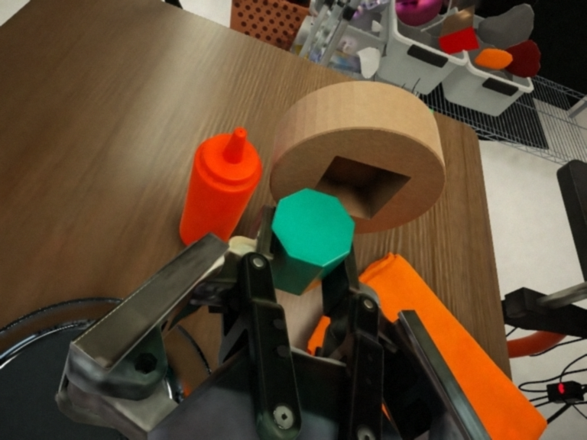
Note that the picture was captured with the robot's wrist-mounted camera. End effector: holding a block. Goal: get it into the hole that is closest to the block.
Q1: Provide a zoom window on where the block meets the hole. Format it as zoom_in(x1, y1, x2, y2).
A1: zoom_in(140, 70, 440, 370)
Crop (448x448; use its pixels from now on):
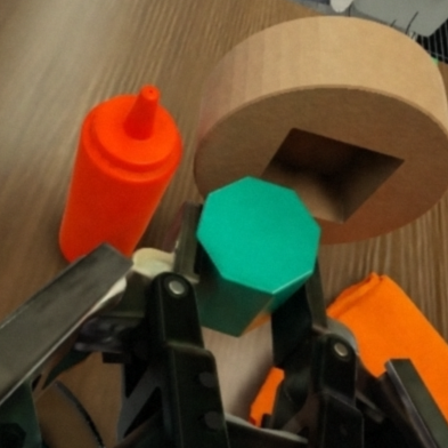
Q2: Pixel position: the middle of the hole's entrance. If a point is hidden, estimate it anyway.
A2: [320, 181]
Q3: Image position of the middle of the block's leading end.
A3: [253, 213]
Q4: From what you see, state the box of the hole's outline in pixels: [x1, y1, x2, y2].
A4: [245, 127, 406, 224]
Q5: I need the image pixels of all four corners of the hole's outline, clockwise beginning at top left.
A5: [292, 127], [406, 160], [342, 224], [245, 199]
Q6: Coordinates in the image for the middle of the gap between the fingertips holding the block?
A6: [241, 244]
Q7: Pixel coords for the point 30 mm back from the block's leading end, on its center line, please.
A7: [238, 290]
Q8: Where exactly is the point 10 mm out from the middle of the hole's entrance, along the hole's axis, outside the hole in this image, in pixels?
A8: [320, 203]
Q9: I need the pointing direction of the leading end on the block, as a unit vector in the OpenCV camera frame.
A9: [0.19, -0.83, 0.53]
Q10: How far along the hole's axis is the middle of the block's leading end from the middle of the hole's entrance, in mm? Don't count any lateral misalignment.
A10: 15.7 mm
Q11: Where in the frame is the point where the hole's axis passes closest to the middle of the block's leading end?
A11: [321, 217]
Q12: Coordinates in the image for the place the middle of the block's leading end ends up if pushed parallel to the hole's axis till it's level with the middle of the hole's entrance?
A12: [256, 177]
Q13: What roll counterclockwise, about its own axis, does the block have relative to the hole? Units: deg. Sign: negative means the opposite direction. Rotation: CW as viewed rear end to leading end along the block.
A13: 4
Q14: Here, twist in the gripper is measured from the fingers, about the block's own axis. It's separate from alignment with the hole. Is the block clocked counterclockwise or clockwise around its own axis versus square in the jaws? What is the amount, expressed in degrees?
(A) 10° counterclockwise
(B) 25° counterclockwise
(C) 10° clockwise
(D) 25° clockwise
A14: A
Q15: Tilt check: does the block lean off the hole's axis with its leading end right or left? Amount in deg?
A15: right, 7°
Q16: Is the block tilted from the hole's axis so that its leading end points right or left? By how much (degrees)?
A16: right, 7°
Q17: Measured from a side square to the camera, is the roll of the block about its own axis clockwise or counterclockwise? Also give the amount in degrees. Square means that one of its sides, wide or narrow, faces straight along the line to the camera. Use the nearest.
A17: clockwise, 10°
